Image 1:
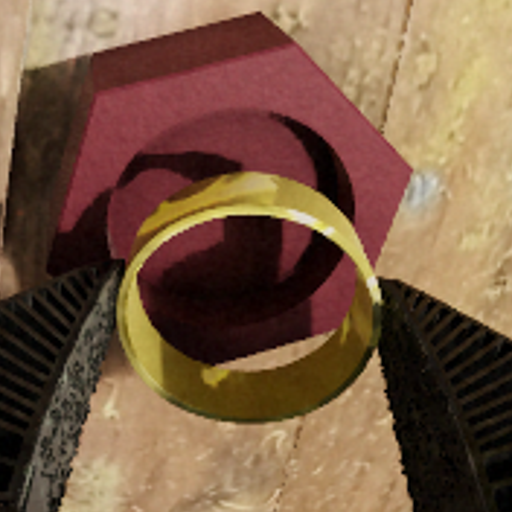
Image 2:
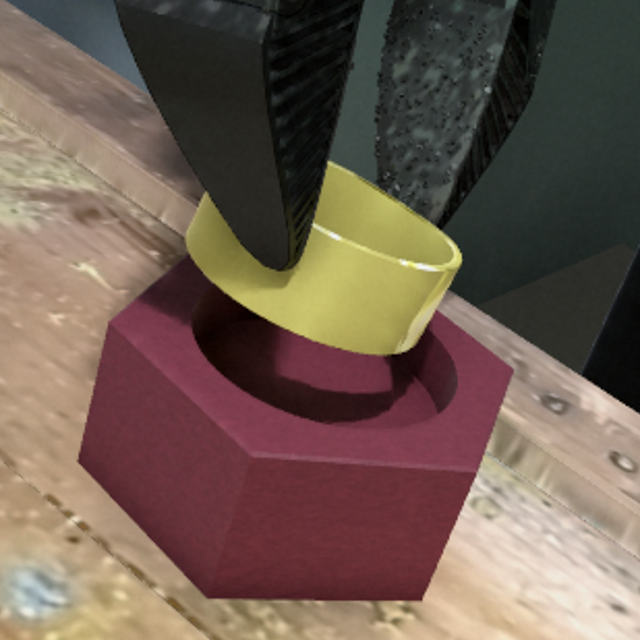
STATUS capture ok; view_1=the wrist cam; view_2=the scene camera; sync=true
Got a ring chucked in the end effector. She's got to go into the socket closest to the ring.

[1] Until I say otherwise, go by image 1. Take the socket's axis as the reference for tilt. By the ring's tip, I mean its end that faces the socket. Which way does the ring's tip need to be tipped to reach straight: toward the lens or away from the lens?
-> Toward the lens, by 8.7°.

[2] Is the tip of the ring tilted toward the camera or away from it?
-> away

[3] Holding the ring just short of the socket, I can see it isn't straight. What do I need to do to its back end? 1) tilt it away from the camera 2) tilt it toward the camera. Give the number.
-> 1

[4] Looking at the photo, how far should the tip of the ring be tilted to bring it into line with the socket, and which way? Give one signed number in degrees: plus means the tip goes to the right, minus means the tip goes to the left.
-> -7.9°

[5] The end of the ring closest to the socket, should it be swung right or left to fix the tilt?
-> It should be swung left.

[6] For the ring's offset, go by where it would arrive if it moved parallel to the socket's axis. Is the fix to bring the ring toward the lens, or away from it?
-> Toward the lens, 8.5 mm.
